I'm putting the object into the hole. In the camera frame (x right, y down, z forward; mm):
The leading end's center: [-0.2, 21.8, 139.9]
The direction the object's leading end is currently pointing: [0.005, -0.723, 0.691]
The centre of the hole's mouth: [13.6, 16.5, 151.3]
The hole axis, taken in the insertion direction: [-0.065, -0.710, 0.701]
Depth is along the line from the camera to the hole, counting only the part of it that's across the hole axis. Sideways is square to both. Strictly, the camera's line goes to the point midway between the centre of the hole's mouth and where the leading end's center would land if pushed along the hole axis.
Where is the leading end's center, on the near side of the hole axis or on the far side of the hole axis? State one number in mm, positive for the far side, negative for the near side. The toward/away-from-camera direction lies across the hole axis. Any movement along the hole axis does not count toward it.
-5.9
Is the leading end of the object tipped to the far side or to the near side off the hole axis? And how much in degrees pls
near side, 1 degree
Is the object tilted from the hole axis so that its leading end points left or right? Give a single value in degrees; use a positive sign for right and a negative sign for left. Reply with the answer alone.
4
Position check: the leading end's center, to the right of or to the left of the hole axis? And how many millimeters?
left, 14.0 mm
